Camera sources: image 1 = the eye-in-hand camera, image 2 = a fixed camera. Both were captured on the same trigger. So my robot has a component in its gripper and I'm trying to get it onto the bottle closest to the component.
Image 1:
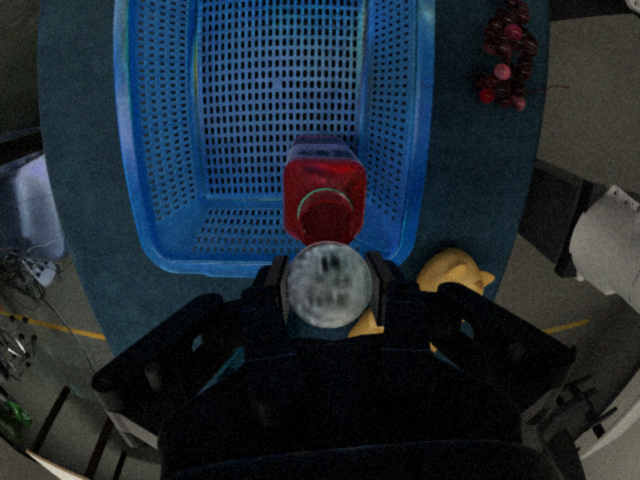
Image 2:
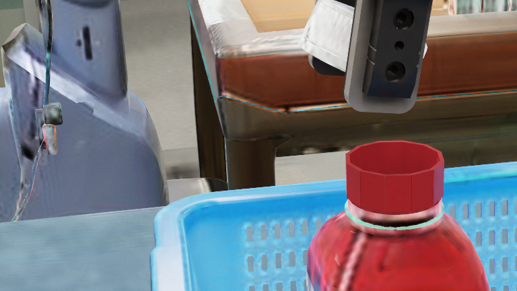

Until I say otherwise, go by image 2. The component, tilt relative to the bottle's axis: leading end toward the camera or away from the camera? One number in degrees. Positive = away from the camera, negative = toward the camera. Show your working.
If it were straight, the component would be seen about 74° from end-on
It's seen about 83° from end-on
Its rear end leans 83 - 74 = 9° away from the camera, so its leading end points toward the camera
=> -9
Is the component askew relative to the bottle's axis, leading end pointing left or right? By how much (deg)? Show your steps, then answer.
Leading end at (353, 66)
10 mm back along its center line: (365, 39)
If it were straight, that would be at (352, 37)
The difference has a component of 12.7 px right
At about 3.05 px/mm, that's 12.7 / 3.05 = 4.2 mm
Its rear end leans asin(4.2 / 10) = 25° that way, so its leading end points left
=> Left, 25 degrees
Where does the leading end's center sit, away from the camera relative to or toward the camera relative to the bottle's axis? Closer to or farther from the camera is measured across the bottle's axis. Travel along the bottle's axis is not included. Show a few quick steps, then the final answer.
Image 2: leading end at (353, 66), bottle at (394, 157)
Image 1: leading end at (327, 281), bottle at (327, 227)
Let g be the gap along the axis, d the offset away from image 2's camera, and s the offset to the right in image 2
s ≈ -13.6 mm
In image 2 it looks 30.1 mm out along the axis: 0.93 g + 0.36 d + 0.01 s = 30.1
In image 1 it looks -2.9 mm across the axis (right is positive): -0.92 d + 0.38 s = -2.9
Solving: g = 33.5 mm, d = -2.5 mm
=> Toward
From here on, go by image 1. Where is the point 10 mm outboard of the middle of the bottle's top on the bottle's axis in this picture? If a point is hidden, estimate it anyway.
(328, 235)
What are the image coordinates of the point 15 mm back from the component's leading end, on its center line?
(329, 286)
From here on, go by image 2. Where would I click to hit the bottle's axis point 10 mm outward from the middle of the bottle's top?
(394, 130)
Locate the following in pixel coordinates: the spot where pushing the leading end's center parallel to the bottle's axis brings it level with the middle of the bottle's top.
(354, 160)
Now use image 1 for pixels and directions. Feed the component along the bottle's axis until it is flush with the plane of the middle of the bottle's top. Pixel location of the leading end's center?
(324, 248)
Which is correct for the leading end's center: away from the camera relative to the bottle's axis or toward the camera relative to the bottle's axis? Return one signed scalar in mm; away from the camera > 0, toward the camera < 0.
+13.6
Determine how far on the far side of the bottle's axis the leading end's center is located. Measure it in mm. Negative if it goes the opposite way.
+13.6
